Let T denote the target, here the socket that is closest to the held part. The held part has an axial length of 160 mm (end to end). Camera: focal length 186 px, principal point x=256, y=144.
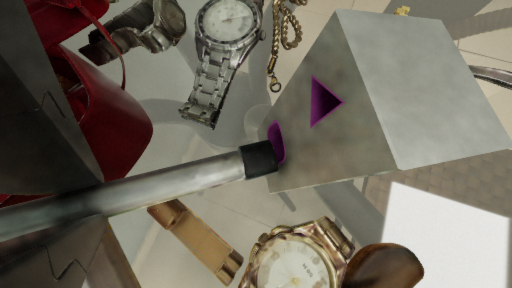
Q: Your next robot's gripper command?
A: Swing the held part's rear end 7° up in the image and 3° towards the camera, pivoting on its leading end. Move the held part 5 mm up in the image and 4 mm towards the camera. Then guide it straight in.
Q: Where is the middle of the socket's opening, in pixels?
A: x=275, y=143
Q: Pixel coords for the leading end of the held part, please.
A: x=272, y=156
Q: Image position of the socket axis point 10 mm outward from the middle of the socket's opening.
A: x=252, y=146
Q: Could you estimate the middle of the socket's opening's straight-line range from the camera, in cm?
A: 7.9 cm
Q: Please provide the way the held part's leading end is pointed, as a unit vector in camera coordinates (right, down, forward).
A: [0.95, -0.23, 0.23]
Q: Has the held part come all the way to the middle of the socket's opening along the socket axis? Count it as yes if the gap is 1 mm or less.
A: Yes
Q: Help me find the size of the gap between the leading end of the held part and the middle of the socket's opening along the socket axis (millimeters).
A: 0 mm
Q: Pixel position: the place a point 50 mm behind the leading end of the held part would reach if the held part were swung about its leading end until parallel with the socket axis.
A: x=146, y=173
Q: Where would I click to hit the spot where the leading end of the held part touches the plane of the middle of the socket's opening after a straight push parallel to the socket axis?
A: x=273, y=155
